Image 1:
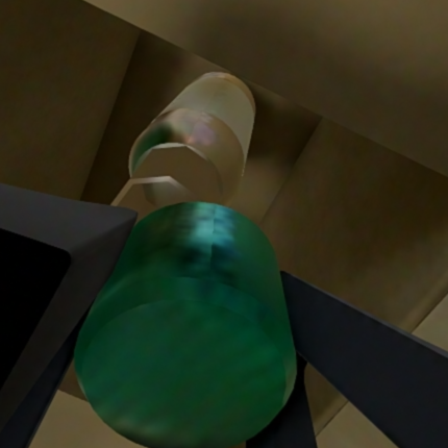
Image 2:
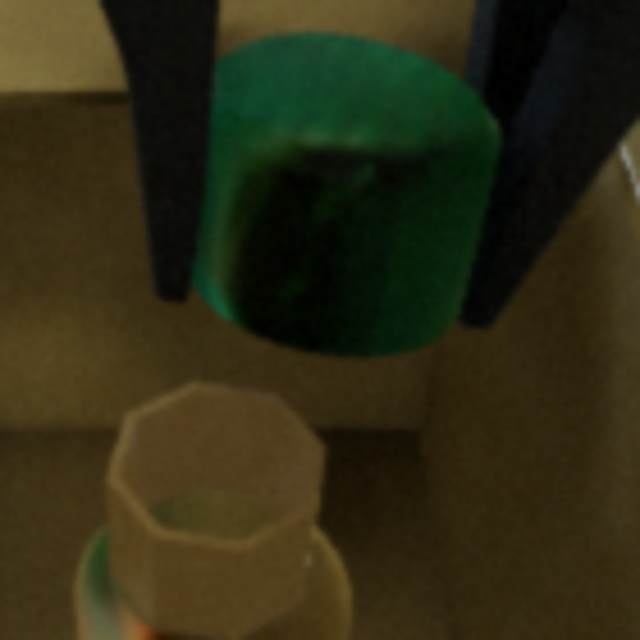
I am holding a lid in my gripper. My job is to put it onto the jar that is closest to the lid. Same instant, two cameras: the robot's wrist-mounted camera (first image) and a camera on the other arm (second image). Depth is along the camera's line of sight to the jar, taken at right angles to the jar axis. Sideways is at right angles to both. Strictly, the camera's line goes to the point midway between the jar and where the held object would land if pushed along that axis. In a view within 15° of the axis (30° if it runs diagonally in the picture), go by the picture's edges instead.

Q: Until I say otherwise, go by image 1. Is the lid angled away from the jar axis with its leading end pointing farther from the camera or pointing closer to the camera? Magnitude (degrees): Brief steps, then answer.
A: Leading end at [198, 274]
20 mm back along its center line: [189, 365]
If it were straight, that would be at [172, 371]
The difference has a component of 9.4 px closer to the camera
At about 4.85 px/mm, that's 9.4 / 4.85 = 1.9 mm
Its rear end leans asin(1.9 / 20) = 5° that way, so its leading end points farther from the camera
So: farther, 5°
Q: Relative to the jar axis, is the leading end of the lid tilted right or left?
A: left
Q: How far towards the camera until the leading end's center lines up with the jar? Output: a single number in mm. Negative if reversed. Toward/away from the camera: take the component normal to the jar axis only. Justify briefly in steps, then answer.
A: Image 1: leading end at [198, 274], jar at [159, 220]
Image 2: leading end at [323, 270], jar at [217, 461]
Let g be the gap along the axis, d the offset away from image 1's camera, and s the offset to the right in image 1
s ≈ 12.3 mm
In image 1 it looks 6.0 mm out along the axis: 0.61 g + 0.79 d - 0.08 s = 6.0
In image 2 it looks 22.2 mm out along the axis: 0.65 g - 0.75 d + 0.12 s = 22.2
Solving: g = 22.3 mm, d = -8.3 mm
So: -8.3
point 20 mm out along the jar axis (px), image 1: [132, 275]
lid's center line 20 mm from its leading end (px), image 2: [353, 117]
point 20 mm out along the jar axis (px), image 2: [223, 341]
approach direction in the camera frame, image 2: [0.01, 0.58, 0.81]
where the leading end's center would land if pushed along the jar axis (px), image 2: [308, 404]
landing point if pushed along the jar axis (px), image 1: [214, 211]
